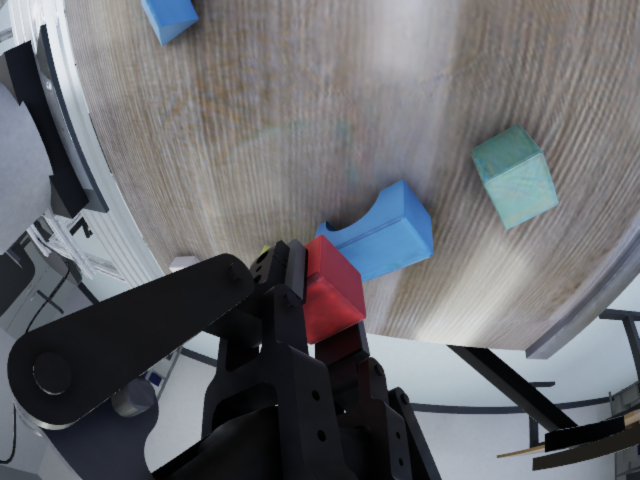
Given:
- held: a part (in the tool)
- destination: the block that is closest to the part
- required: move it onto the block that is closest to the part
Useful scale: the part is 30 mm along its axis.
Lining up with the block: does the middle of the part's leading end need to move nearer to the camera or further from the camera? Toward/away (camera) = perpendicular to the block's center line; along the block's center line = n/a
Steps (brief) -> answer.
Leading end at [317, 269], block at [367, 260]
Gap along the axis ≈ 14.2 mm
Pushed straight on, it lands at [324, 248]
Its miss has a component of 2.6 px nearer to the camera
Scale that way ≈ 1.33 px/mm
Offset = 2.6 / 1.33 = 2.0 mm
=> further
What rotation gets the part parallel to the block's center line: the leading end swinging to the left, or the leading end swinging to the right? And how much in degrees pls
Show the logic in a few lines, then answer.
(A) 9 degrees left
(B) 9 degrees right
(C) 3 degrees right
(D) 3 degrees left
Leading end at [317, 269]
30 mm back along its center line: [314, 315]
If it were straight, that would be at [301, 324]
The difference has a component of 11.7 px to the right
At about 2.51 px/mm, that's 11.7 / 2.51 = 4.7 mm
Its tail end leans asin(4.7 / 30) = 9° that way, so its leading end points to the left
=> B
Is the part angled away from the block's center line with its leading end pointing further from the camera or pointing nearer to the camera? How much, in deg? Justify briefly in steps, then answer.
If it were straight, the part would be seen about 52° from end-on
It's seen about 37° from end-on
Its tail end leans 52 - 37 = 15° nearer to the camera, so its leading end points further from the camera
=> further, 15 degrees
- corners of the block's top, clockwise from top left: [306, 261], [403, 216], [434, 257], [341, 291]
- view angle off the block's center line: 48 degrees
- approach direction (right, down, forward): [0.22, -0.69, 0.69]
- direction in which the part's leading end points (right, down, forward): [0.04, -0.51, 0.86]
